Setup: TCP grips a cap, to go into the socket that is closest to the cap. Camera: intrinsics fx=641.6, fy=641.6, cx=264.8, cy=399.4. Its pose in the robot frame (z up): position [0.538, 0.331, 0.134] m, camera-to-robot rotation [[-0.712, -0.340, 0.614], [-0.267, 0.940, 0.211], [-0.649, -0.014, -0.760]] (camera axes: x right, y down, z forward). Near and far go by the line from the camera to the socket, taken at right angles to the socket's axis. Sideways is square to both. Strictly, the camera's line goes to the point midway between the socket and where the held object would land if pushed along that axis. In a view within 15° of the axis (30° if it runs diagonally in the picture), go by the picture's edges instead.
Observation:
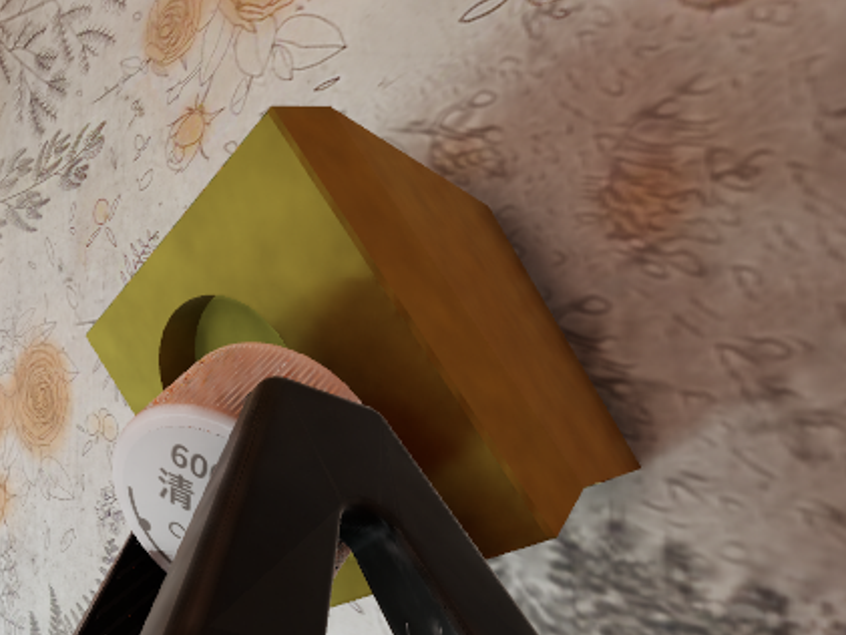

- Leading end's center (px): [275, 448]
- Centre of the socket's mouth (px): [225, 387]
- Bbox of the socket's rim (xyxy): [158, 294, 303, 473]
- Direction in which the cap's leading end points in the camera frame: [0.47, -0.46, 0.75]
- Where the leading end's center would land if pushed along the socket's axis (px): [333, 410]
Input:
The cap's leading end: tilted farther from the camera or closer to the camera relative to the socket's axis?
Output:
Farther
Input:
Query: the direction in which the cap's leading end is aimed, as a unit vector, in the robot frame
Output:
[0.29, -0.40, -0.87]
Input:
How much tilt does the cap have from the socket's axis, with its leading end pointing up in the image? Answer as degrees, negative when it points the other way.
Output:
11
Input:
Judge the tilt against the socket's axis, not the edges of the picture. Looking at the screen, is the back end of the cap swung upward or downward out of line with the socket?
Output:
downward
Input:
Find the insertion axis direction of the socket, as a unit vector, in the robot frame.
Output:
[0.13, -0.32, -0.94]
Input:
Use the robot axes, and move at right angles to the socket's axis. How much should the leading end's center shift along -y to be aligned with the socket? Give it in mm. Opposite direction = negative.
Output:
-3
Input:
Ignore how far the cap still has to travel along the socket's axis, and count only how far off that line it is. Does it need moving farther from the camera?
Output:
Yes.
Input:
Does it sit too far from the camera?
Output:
No.
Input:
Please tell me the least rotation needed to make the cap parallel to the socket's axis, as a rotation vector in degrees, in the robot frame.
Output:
[6, 9, -2]
